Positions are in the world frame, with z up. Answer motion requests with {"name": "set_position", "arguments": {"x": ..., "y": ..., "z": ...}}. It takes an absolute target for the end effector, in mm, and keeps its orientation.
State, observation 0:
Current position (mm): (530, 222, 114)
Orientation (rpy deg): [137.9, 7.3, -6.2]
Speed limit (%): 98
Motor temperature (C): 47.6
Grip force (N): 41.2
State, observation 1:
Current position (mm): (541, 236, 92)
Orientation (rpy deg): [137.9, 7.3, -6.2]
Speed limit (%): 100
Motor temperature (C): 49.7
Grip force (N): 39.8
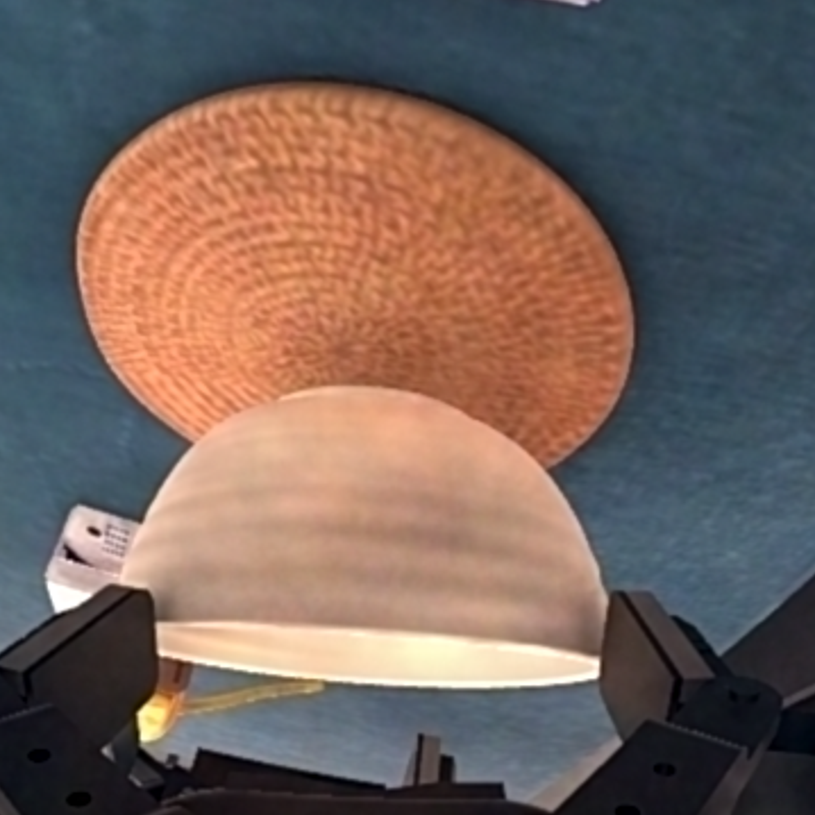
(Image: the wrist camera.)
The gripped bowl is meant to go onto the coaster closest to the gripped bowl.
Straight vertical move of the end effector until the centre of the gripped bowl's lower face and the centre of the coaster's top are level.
{"name": "set_position", "arguments": {"x": 541, "y": 236, "z": 66}}
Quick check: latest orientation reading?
[137.9, 7.3, -6.2]
